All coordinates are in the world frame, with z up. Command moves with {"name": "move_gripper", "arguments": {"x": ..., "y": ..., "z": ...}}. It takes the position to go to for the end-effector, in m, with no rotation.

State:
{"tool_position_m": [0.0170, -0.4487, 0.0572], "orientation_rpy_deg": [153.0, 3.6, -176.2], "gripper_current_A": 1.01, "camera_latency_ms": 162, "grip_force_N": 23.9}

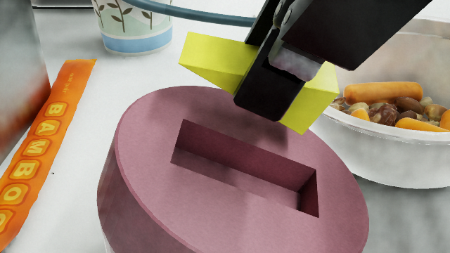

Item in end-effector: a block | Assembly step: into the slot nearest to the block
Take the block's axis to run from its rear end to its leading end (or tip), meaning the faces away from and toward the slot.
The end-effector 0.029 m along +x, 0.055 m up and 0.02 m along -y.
{"name": "move_gripper", "arguments": {"x": 0.0460, "y": -0.4687, "z": 0.1122}}
